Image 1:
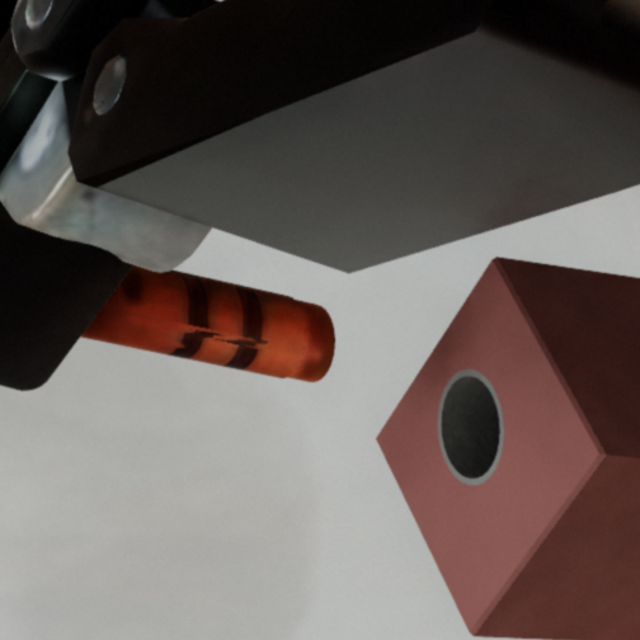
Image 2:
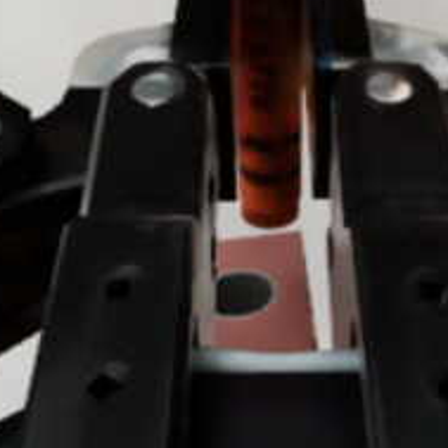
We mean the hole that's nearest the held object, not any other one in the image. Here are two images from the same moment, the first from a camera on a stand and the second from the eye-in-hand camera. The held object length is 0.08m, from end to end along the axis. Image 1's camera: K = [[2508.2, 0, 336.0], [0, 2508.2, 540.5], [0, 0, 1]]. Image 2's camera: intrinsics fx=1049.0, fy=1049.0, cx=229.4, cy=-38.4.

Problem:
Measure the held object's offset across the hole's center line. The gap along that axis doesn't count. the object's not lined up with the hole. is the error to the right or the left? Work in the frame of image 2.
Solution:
to the right
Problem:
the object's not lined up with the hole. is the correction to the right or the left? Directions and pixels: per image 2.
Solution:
to the left
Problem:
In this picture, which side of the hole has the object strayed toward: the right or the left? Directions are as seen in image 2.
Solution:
It has strayed toward the right.
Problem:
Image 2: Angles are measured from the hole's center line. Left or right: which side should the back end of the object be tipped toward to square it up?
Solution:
Left
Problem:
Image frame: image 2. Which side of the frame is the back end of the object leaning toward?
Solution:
Right
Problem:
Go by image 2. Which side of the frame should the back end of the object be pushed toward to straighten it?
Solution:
Left
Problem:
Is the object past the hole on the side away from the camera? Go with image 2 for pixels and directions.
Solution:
No
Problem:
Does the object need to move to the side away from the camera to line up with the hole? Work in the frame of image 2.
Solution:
Yes
